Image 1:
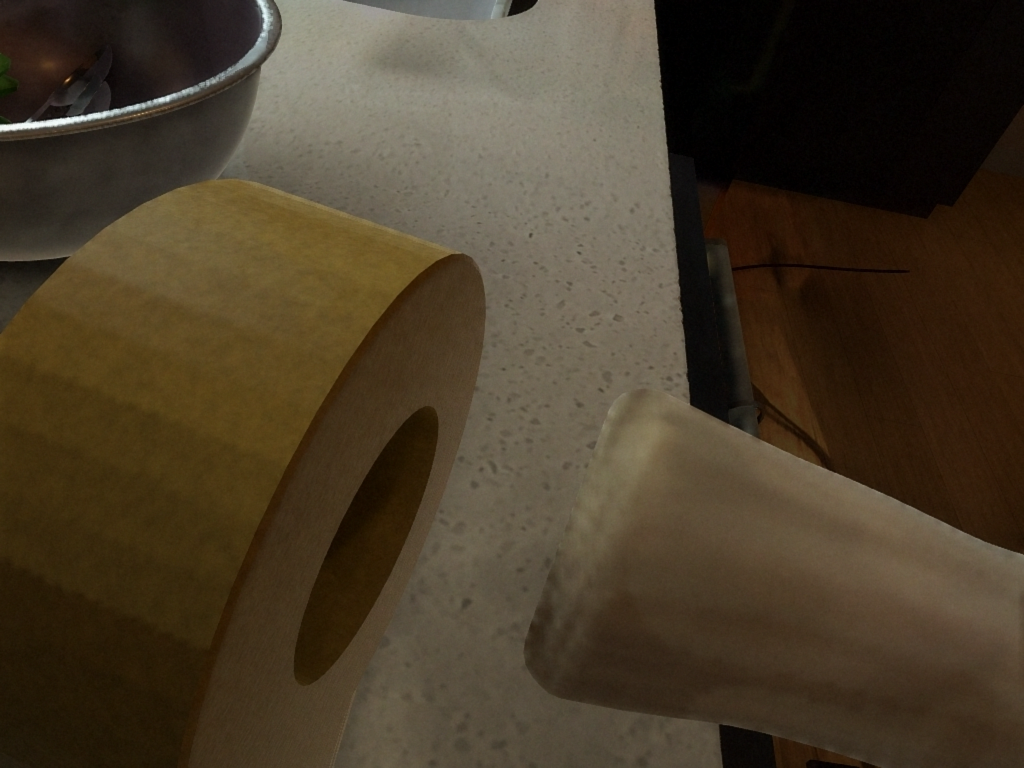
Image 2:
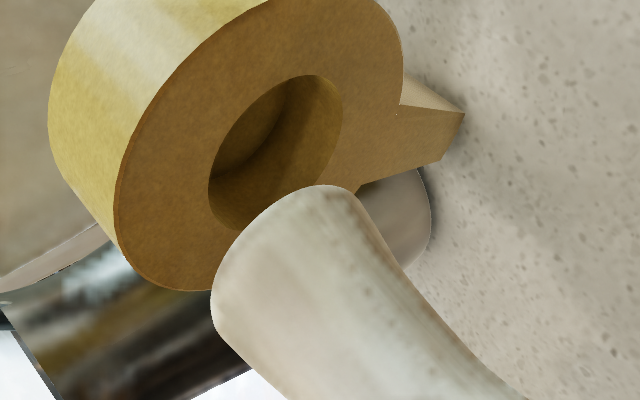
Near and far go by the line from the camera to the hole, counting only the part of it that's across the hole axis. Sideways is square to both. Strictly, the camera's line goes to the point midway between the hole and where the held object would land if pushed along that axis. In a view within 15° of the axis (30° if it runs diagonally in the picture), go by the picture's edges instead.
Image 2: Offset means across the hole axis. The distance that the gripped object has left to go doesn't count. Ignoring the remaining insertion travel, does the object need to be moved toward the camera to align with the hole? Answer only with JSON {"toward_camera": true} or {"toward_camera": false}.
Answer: {"toward_camera": false}

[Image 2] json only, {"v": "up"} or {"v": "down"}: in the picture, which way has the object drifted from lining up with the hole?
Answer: {"v": "down"}

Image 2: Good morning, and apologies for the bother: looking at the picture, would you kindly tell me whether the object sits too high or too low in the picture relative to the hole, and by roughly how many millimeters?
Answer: Too low, by 18.2 mm
